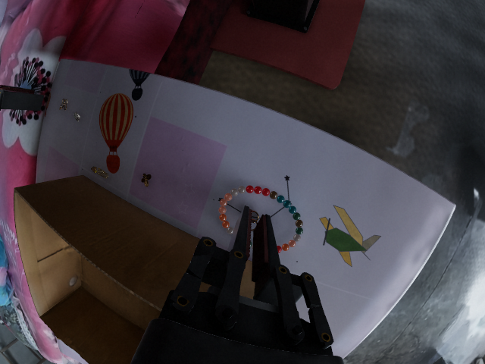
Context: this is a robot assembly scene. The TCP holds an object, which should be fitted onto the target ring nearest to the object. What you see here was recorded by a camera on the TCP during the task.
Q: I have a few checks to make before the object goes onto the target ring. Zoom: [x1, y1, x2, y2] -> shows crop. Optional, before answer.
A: [190, 170, 290, 270]
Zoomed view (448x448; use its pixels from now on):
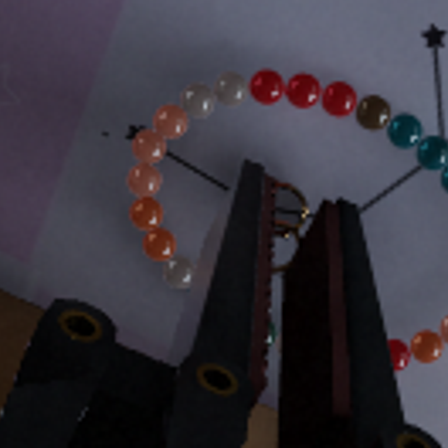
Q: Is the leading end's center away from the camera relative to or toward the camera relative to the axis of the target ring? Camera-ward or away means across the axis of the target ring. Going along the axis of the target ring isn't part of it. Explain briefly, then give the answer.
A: Leading end at (271, 244), target ring at (279, 212)
Gap along the axis ≈ 11.3 mm
Pushed straight on, it lands at (278, 227)
Its miss has a component of 13.9 px away from the camera
Scale that way ≈ 4.21 px/mm
Offset = 13.9 / 4.21 = 3.3 mm
So: Away
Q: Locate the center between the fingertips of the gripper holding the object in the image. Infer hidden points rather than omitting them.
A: (279, 232)
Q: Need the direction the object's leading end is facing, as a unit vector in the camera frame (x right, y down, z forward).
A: [0.04, -0.29, 0.96]
